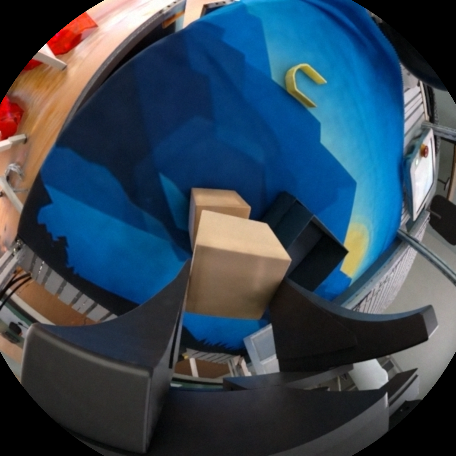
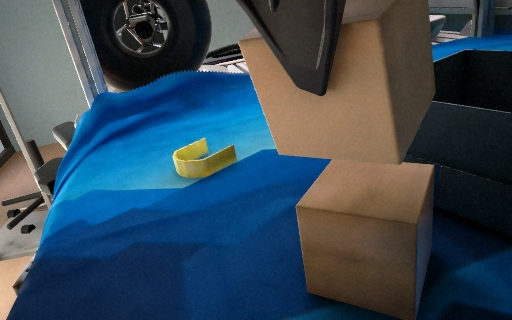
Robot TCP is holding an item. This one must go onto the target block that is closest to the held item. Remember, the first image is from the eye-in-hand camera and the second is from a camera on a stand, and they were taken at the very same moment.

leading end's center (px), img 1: (227, 246)
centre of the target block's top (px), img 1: (220, 230)
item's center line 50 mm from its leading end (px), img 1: (232, 281)
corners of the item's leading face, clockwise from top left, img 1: (202, 209), (267, 223), (247, 275), (191, 266)
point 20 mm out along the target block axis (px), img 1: (225, 240)
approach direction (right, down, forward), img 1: [-0.26, -0.49, 0.83]
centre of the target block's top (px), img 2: (367, 184)
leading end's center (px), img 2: (356, 124)
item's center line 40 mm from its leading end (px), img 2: (340, 48)
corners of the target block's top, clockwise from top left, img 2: (333, 156), (435, 164), (417, 225), (294, 205)
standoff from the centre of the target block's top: 35.0 mm
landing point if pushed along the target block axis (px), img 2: (360, 185)
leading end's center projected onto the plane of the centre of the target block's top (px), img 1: (219, 227)
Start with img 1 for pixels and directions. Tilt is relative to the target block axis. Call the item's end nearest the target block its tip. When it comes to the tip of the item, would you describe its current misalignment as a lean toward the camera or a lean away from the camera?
Away
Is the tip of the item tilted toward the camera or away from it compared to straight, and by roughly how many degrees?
Away from the camera, 10°
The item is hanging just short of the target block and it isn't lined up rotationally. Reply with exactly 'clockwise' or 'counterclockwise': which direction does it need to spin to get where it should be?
counterclockwise
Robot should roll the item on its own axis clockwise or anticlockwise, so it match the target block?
anticlockwise
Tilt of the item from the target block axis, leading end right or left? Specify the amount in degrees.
right, 8 degrees
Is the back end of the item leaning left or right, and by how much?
Left, 8°
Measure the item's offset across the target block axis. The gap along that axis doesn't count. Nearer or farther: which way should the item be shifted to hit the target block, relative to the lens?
Farther
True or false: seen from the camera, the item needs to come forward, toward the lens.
False
